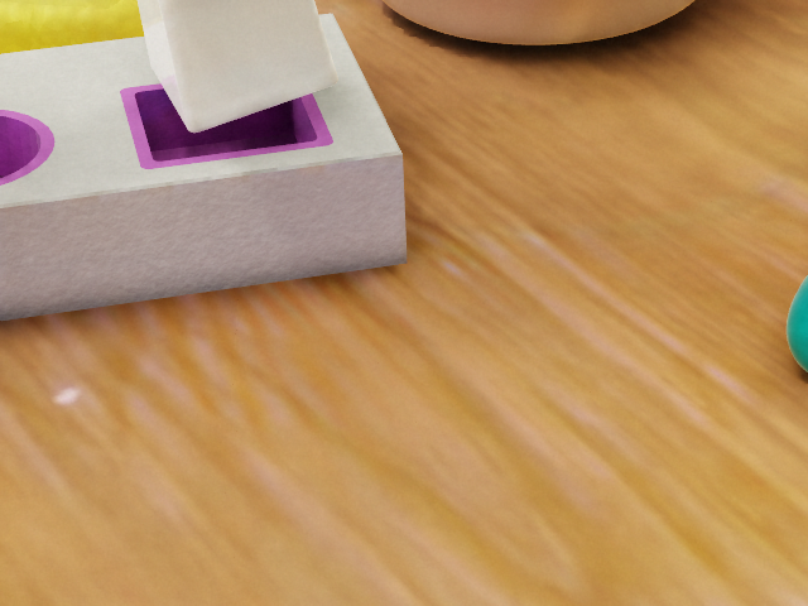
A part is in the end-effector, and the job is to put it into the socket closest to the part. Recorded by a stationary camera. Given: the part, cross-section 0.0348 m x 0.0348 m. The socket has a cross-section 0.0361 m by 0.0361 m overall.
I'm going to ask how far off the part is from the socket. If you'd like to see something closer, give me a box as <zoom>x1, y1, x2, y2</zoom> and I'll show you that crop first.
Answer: <zoom>80, 0, 510, 430</zoom>
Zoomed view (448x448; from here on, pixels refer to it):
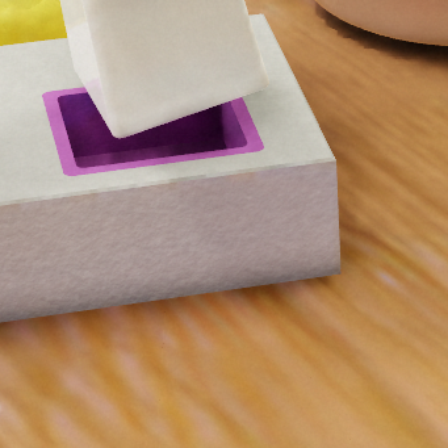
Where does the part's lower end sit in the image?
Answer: (170, 78)
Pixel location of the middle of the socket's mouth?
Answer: (150, 120)
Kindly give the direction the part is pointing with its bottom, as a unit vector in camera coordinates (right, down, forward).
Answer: [0.18, 0.79, 0.59]
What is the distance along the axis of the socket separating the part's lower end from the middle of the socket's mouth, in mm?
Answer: 7.6
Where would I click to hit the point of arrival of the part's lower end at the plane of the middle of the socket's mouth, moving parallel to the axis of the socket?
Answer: (173, 110)
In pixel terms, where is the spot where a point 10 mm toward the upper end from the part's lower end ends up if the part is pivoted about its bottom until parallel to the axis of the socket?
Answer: (167, 35)
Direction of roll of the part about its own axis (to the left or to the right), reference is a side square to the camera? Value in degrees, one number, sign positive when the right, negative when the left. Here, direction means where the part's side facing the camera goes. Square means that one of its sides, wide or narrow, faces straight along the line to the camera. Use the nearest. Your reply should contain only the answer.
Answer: 10
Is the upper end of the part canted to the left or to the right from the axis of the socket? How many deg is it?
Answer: 9° left
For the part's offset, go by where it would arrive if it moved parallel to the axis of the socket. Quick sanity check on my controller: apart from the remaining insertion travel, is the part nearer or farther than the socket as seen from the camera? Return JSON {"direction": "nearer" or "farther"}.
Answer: {"direction": "farther"}
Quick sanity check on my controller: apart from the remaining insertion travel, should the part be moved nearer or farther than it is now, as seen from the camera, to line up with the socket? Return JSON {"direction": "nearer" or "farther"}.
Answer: {"direction": "nearer"}
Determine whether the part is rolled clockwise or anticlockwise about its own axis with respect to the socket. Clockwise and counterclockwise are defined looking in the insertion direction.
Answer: anticlockwise
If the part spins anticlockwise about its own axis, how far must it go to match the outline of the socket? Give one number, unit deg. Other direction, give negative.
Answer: -7
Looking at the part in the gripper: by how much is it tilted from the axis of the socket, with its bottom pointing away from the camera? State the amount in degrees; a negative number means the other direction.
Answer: 5
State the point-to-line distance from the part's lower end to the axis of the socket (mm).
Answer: 6.4
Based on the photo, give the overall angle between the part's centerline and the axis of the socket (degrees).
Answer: 10
